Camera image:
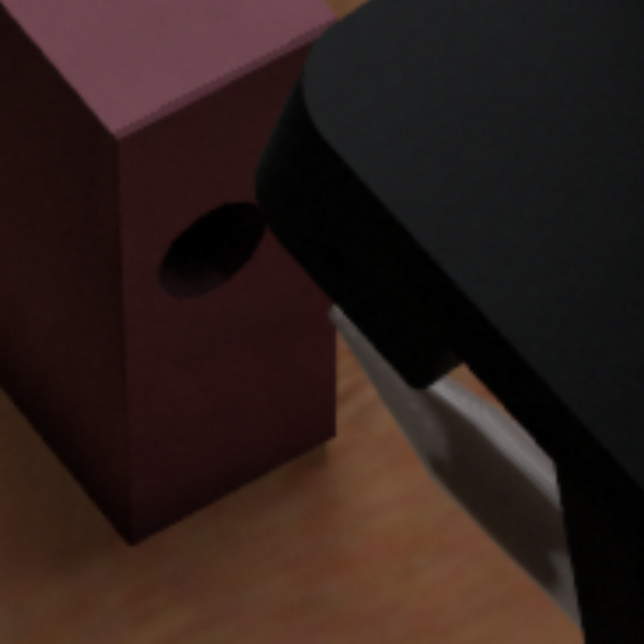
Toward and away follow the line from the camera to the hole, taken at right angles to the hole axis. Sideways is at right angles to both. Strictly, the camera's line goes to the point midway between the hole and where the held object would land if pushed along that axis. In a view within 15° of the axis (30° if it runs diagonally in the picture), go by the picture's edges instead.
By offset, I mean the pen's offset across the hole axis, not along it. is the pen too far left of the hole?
no

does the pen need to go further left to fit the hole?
yes

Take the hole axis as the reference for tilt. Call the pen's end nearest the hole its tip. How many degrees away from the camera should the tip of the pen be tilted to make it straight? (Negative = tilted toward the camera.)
13°

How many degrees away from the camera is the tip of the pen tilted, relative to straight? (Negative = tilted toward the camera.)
-13°

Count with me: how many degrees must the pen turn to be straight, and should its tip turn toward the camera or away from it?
13 degrees, away from the camera.

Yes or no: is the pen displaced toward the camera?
Yes

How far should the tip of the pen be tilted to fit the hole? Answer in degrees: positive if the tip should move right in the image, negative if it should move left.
+4°

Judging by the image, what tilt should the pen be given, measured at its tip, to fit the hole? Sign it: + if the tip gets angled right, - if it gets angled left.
4°
